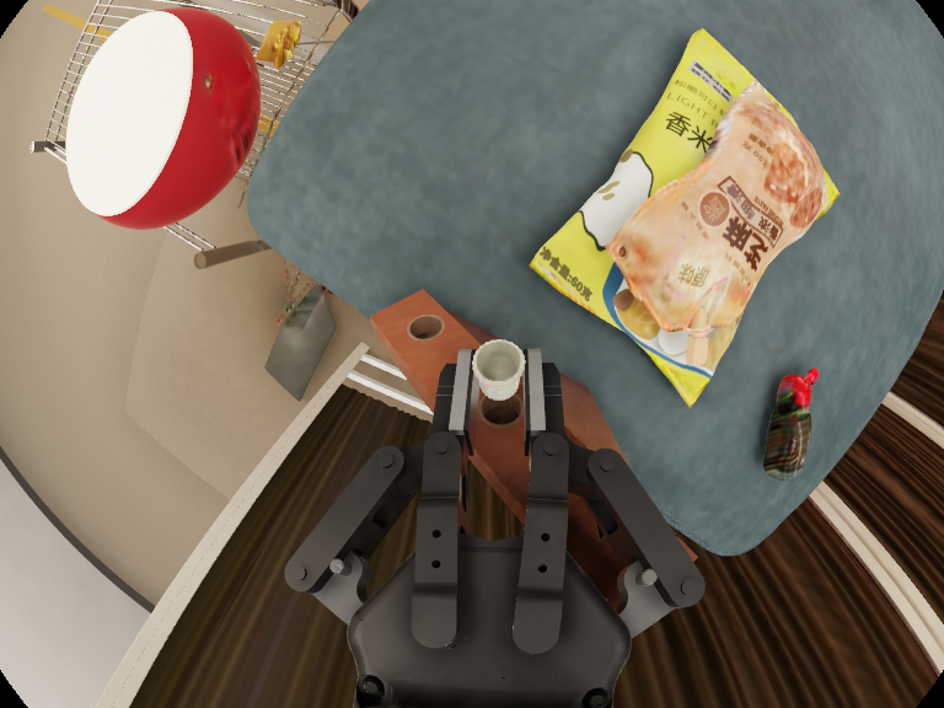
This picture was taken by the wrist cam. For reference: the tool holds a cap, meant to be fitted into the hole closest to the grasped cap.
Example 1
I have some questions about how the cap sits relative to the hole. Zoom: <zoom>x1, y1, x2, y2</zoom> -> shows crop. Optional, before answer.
<zoom>420, 280, 580, 440</zoom>
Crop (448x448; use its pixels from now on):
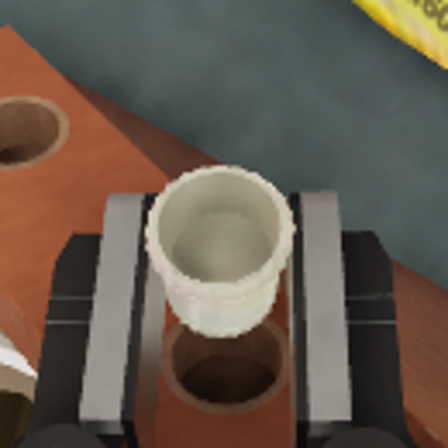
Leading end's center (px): x=221, y=291
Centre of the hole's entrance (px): x=226, y=357
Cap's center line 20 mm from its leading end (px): x=215, y=230
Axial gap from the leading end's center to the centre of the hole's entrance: 17.5 mm
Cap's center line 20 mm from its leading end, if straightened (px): x=215, y=202
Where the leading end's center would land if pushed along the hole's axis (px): x=225, y=356
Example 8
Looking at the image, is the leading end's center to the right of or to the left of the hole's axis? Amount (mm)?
Left, 0.1 mm
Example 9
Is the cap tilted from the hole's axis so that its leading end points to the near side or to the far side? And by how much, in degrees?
Far side, 13.1 degrees
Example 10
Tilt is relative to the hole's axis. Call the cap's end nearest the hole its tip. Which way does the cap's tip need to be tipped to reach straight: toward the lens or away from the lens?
Toward the lens, by 13.1°.
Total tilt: 13.1 degrees
